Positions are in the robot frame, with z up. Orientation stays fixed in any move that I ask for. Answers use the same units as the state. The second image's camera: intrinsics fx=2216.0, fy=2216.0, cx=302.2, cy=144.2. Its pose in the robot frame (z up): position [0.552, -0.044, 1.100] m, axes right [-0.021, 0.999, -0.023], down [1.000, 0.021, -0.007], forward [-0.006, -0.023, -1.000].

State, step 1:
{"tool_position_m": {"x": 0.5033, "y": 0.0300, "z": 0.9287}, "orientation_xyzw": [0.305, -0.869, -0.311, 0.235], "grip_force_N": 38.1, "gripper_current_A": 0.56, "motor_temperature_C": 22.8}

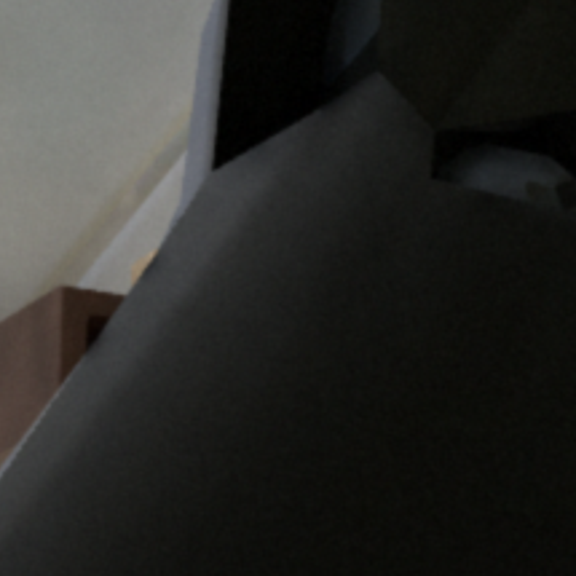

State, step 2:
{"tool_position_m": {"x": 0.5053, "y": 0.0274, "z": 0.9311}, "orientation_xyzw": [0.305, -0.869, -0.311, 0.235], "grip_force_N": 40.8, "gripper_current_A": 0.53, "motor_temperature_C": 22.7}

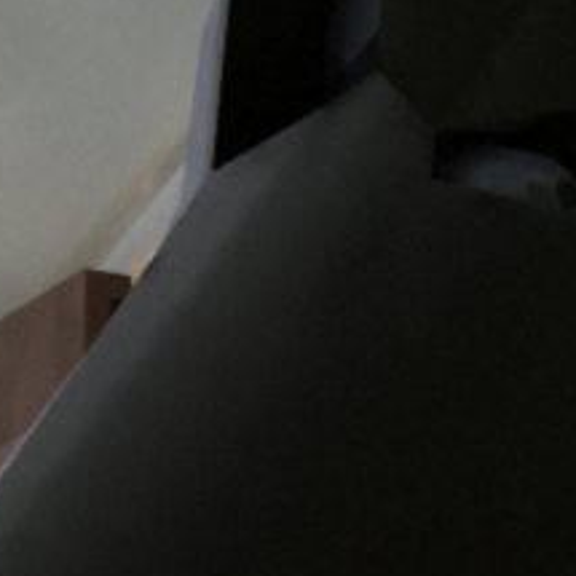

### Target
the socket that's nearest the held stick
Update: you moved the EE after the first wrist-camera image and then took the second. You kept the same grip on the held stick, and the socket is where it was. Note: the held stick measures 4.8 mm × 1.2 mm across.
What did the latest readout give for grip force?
40.8 N
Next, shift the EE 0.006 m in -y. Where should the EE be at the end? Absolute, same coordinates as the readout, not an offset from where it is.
{"x": 0.5053, "y": 0.0214, "z": 0.9311}
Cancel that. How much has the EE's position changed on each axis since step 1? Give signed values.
{"x": 0.0020, "y": -0.0026, "z": 0.0024}
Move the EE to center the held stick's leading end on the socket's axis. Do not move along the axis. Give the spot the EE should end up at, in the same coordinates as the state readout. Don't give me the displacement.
{"x": 0.5090, "y": 0.0291, "z": 0.9314}
